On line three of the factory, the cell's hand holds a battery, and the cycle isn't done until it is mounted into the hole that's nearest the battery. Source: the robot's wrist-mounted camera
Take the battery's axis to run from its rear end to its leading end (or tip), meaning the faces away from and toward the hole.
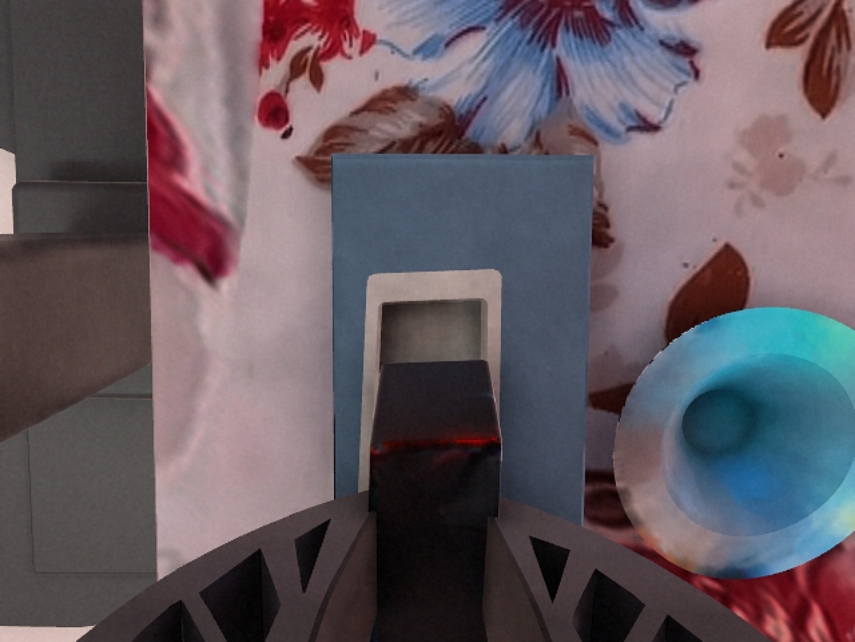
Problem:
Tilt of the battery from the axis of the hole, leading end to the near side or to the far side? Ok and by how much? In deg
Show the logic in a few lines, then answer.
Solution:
If it were straight, the battery would be seen about 18° from end-on
It's seen about 32° from end-on
Its rear end leans 32 - 18 = 14° to the far side, so its leading end points to the near side
Final answer: 14° to the near side

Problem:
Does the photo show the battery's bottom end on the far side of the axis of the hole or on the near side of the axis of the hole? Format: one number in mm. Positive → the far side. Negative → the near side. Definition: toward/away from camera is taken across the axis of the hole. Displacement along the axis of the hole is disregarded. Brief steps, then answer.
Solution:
Leading end at (428, 478), hole at (426, 428)
Gap along the axis ≈ 9.3 mm
Pushed straight in, it lands at (428, 462)
Its miss has a component of 34.1 px to the far side
Scale that way ≈ 5.58 px/mm
Offset = 34.1 / 5.58 = 6.1 mm
Final answer: 6.1

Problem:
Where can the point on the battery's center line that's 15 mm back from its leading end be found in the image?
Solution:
(428, 533)

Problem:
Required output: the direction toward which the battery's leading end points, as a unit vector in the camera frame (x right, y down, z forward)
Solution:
[0.00, -0.35, 0.93]

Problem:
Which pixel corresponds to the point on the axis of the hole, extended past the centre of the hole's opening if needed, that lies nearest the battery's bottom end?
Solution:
(427, 442)

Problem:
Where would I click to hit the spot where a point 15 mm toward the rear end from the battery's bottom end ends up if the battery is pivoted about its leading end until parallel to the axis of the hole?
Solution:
(429, 510)
